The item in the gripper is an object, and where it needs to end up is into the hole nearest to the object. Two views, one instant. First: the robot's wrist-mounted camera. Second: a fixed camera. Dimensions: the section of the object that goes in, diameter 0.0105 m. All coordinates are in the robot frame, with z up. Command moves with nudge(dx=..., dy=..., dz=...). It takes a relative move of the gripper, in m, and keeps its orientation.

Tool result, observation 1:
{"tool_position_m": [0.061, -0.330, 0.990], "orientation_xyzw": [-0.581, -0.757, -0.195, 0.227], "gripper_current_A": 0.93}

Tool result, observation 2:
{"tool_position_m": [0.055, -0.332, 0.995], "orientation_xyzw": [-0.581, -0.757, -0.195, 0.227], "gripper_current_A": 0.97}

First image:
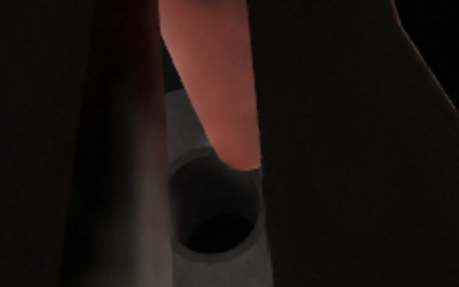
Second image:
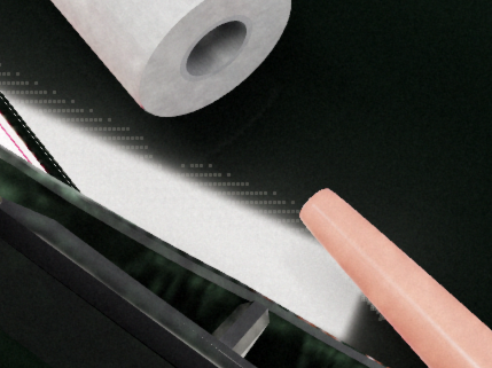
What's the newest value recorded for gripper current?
0.97 A

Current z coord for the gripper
0.995 m

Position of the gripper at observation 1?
[0.061, -0.330, 0.990]
